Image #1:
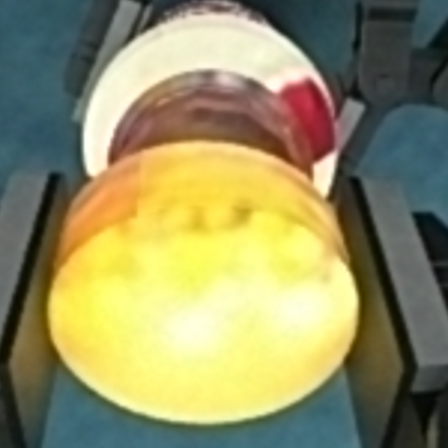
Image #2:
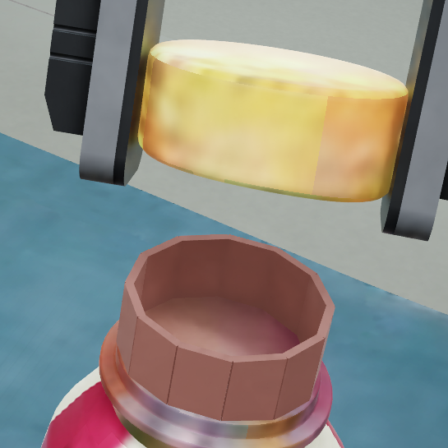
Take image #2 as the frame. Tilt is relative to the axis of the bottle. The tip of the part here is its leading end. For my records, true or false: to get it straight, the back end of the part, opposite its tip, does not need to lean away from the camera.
True
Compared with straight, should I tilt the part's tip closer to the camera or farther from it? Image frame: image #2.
Farther from the camera.
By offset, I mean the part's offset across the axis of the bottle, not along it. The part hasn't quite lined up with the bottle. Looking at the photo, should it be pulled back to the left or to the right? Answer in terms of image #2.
It should be pulled back to the left.
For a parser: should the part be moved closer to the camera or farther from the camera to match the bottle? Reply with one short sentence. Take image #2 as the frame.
It should be moved closer to the camera.
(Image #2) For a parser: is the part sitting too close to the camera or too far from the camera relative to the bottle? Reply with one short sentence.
It is too far from the camera.
